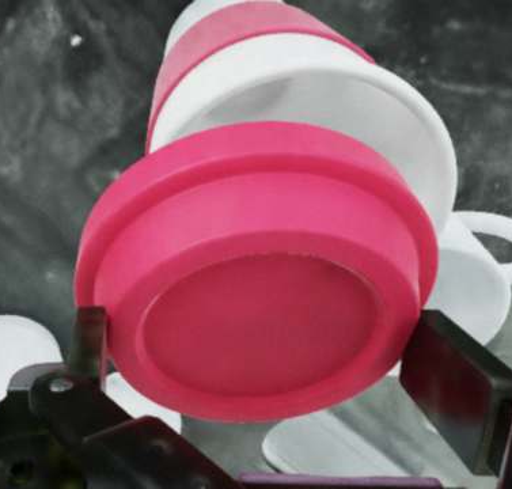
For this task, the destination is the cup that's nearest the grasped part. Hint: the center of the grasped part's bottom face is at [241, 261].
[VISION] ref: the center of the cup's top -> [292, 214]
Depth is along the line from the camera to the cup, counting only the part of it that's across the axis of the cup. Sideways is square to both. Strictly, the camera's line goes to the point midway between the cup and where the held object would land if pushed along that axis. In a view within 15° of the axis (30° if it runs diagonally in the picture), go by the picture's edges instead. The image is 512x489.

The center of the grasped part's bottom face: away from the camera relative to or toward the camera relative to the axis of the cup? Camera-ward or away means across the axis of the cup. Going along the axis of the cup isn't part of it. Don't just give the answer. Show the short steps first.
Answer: Leading end at [241, 261], cup at [292, 214]
Gap along the axis ≈ 10.6 mm
Pushed straight on, it lands at [237, 242]
Its miss has a component of 11.7 px away from the camera
Scale that way ≈ 2.81 px/mm
Offset = 11.7 / 2.81 = 4.2 mm
So: away
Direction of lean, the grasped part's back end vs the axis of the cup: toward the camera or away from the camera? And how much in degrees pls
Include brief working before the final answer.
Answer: Leading end at [241, 261]
20 mm back along its center line: [252, 314]
If it were straight, that would be at [251, 305]
The difference has a component of 9.8 px away from the camera
At about 2.96 px/mm, that's 9.8 / 2.96 = 3.3 mm
Its back end leans asin(3.3 / 20) = 9° that way, so its leading end points toward the camera
So: away, 9°
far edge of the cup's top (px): [322, 326]
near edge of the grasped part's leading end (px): [195, 130]
